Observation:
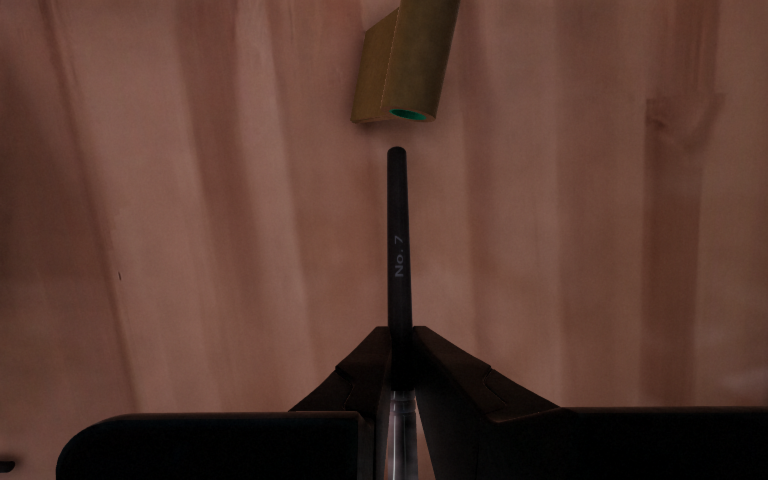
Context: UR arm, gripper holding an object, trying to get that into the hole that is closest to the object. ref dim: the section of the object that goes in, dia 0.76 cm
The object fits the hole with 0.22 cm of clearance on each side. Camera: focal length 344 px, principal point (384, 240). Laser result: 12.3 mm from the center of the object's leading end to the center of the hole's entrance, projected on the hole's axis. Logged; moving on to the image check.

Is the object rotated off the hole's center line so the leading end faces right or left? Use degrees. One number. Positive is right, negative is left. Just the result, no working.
-11
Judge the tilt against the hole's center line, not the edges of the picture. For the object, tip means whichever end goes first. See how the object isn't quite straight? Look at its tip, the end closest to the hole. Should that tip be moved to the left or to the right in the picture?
Right
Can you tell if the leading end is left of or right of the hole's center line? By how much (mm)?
1.6 mm left
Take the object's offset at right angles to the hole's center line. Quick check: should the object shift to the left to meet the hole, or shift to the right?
It should shift to the right.
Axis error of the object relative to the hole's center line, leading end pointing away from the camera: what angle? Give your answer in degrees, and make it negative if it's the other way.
+26
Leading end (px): (396, 148)
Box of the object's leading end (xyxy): [387, 143, 406, 153]
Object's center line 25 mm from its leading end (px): (397, 212)
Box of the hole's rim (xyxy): [391, 109, 424, 119]
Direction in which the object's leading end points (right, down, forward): [-0.01, -0.95, 0.30]
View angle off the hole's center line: 78°
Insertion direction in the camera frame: [0.19, -0.97, -0.15]
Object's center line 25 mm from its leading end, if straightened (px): (383, 215)
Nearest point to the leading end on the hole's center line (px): (400, 149)
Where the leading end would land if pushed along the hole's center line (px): (403, 114)
